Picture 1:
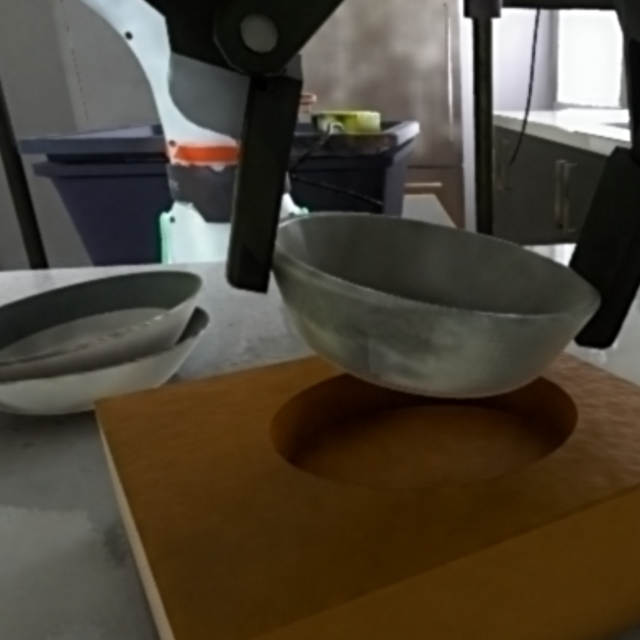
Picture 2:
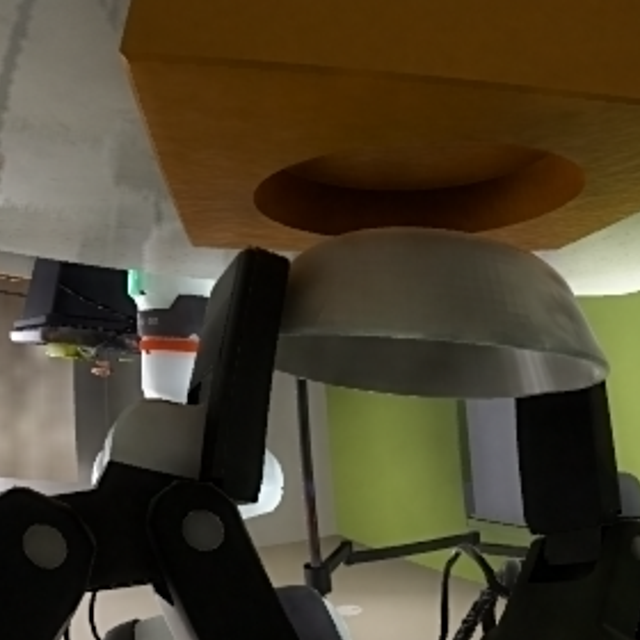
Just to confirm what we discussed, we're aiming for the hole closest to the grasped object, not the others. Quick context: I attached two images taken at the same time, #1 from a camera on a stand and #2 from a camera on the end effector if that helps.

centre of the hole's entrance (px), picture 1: (426, 411)
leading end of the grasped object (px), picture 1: (419, 357)
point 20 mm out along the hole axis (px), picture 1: (422, 326)
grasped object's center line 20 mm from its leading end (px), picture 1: (436, 268)
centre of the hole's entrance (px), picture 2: (420, 203)
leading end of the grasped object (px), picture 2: (429, 266)
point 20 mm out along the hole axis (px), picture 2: (427, 299)
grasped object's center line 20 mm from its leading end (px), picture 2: (422, 364)
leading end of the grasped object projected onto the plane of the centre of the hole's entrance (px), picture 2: (425, 203)
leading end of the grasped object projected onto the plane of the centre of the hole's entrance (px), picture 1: (422, 412)
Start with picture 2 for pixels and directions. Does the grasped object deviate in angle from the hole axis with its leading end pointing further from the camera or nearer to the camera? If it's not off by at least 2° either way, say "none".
further
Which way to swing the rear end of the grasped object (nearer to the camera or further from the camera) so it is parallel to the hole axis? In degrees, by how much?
further, 10°
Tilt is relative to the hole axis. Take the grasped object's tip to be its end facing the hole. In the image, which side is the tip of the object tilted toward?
Right
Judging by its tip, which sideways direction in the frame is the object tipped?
Right
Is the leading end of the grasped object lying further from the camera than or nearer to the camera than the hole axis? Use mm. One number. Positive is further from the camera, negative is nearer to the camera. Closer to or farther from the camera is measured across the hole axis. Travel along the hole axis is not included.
0
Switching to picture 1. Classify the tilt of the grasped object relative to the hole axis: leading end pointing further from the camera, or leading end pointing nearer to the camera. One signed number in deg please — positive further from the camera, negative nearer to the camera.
2
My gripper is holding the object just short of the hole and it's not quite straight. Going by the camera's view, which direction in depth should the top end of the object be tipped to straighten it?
Away from the camera
